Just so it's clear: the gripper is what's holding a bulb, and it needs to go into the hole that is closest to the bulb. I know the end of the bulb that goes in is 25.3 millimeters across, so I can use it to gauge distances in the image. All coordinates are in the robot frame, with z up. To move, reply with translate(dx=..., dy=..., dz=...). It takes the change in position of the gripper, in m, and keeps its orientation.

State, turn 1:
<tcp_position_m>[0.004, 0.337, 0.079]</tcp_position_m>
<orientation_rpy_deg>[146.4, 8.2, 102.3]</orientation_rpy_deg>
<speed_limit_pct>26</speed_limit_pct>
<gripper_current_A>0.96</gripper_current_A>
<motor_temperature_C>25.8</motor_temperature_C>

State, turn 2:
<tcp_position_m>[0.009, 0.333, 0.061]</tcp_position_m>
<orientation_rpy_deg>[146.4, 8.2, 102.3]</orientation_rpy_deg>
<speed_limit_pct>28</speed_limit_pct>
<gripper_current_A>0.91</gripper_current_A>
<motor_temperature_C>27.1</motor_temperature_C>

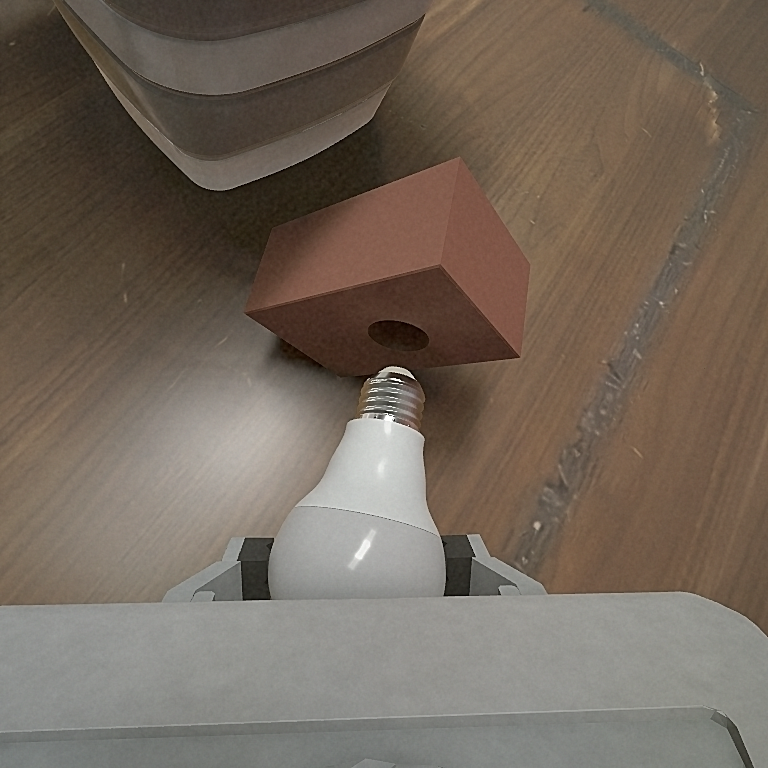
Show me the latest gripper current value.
0.91 A

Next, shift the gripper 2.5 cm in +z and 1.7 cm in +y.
translate(dx=0.000, dy=0.017, dz=0.025)

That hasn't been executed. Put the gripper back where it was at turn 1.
translate(dx=-0.005, dy=0.004, dz=0.018)
